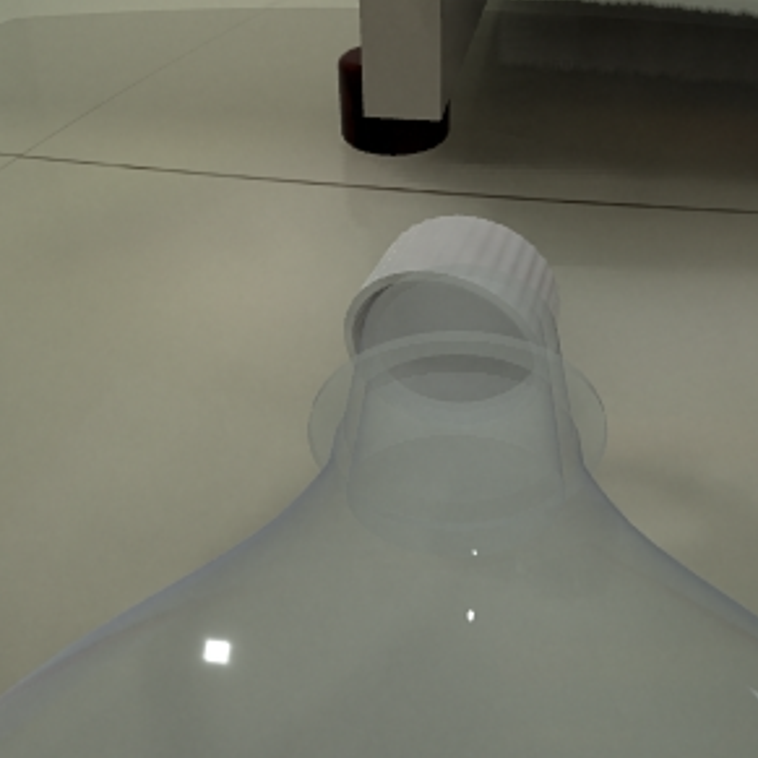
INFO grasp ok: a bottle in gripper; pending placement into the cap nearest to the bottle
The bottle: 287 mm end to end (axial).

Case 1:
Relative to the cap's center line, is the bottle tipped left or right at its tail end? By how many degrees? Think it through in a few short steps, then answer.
Leading end at (459, 344)
30 mm back along its center line: (453, 545)
If it were straight, that would be at (371, 534)
The difference has a component of 77.4 px right
At about 10.5 px/mm, that's 77.4 / 10.5 = 7.4 mm
Its tail end leans asin(7.4 / 30) = 14° that way, so its leading end points left
So: 14° right

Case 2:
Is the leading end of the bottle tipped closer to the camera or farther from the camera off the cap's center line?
farther

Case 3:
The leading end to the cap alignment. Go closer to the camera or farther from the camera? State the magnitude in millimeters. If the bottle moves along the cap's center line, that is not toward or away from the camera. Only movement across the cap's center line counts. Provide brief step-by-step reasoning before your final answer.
Leading end at (459, 344), cap at (440, 358)
Gap along the axis ≈ 4.9 mm
Pushed straight in, it lands at (469, 321)
Its miss has a component of 45.5 px closer to the camera
Scale that way ≈ 5.22 px/mm
Offset = 45.5 / 5.22 = 8.7 mm
So: 8.7 mm farther
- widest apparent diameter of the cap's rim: 189 px
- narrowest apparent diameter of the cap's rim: 133 px
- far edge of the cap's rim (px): (415, 412)
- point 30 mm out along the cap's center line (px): (357, 525)
